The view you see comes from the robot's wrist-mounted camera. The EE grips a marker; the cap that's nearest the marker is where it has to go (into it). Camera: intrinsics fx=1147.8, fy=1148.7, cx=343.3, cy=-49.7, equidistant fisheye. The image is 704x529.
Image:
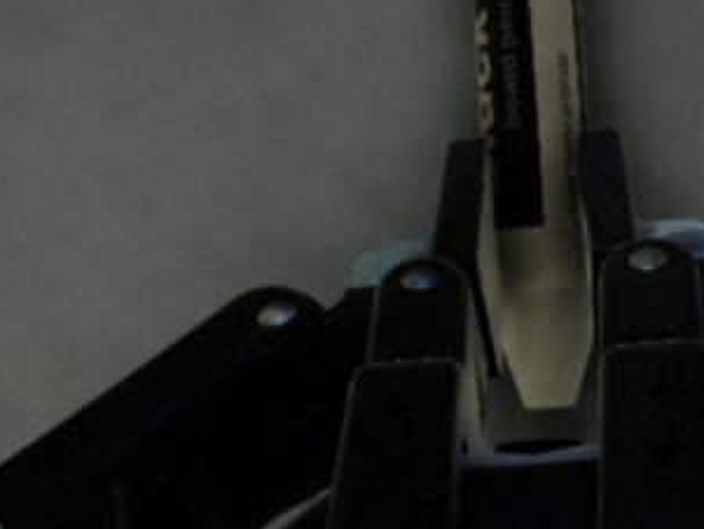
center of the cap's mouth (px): x=539, y=446
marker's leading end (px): x=549, y=405
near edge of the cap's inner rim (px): x=539, y=452
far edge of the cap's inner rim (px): x=539, y=441
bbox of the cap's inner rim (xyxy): [494, 440, 583, 452]
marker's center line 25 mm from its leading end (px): x=542, y=251
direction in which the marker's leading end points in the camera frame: [0.03, 0.95, -0.32]
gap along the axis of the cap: 7 mm
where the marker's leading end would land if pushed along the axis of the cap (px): x=551, y=447
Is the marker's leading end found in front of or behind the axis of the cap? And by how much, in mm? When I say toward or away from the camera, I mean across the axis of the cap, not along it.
Unclear from this view: probably between 8 mm in front and 5 mm behind. A closer look or another angle would help.
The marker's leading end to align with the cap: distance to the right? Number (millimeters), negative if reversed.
-2
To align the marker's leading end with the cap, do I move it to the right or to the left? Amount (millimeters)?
2 mm left
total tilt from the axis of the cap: 1 deg
